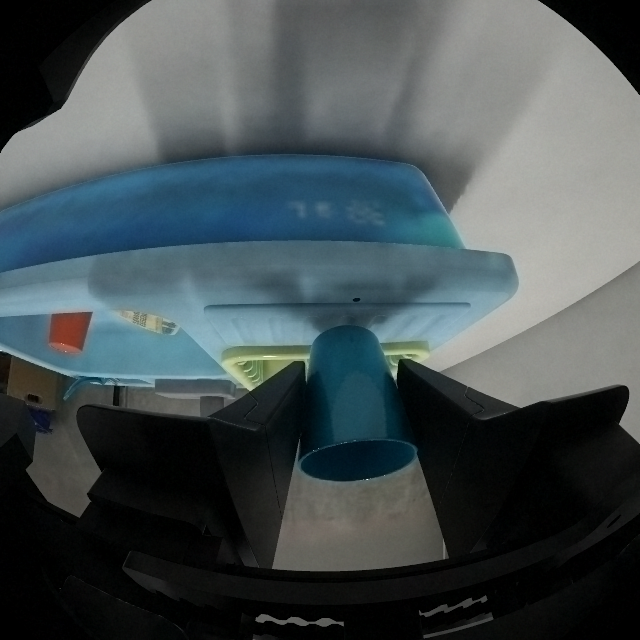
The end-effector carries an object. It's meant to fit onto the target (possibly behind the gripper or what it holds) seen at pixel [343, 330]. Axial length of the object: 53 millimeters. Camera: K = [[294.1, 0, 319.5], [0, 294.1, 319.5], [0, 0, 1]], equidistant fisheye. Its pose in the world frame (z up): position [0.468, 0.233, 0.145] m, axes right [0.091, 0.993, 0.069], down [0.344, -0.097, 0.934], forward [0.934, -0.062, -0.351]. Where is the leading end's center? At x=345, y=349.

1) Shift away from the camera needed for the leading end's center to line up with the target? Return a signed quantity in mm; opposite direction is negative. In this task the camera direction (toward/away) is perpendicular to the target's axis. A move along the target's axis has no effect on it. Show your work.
Leading end at x=345, y=349, target at x=343, y=330
Gap along the axis ≈ 11.8 mm
Pushed straight on, it lands at x=342, y=324
Its miss has a component of 6.1 px towards the camera
Scale that way ≈ 0.68 px/mm
Offset = 6.1 / 0.68 = 9.0 mm
So: 9.0
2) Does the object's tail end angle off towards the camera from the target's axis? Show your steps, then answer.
If it were straight, the object would be seen about 76° from end-on
It's seen about 48° from end-on
Its tail end leans 76 - 48 = 28° towards the camera, so its leading end points away from the camera
So: yes
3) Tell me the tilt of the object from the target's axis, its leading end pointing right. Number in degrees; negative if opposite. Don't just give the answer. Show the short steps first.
Leading end at x=345, y=349
50 mm back along its center line: x=357, y=456
If it were straight, that would be at x=355, y=463
The difference has a component of 2.9 px right
At about 2.65 px/mm, that's 2.9 / 2.65 = 1.1 mm
Its tail end leans asin(1.1 / 50) = 1° that way, so its leading end points left
So: -1
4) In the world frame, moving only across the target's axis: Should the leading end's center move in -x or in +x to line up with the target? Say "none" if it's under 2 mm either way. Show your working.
Move right ≈ 0.0 mm, along [-0.02, 1.00, 0.00]
Move away from the camera ≈ 9.0 mm, along [1.00, 0.02, 0.00]
x: 0.0 × -0.02 + 9.0 × 1.0 = 9.0 mm
So: +x
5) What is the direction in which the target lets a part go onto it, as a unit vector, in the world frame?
[0.00, 0.00, -1.00]
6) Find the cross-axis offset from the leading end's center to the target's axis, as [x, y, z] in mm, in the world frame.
[9.0, 0.1, 0.0]
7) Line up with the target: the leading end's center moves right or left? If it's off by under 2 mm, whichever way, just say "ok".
ok
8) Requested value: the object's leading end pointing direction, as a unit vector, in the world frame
[0.47, -0.01, -0.88]
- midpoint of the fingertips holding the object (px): x=349, y=373
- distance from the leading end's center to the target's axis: 9.0 mm
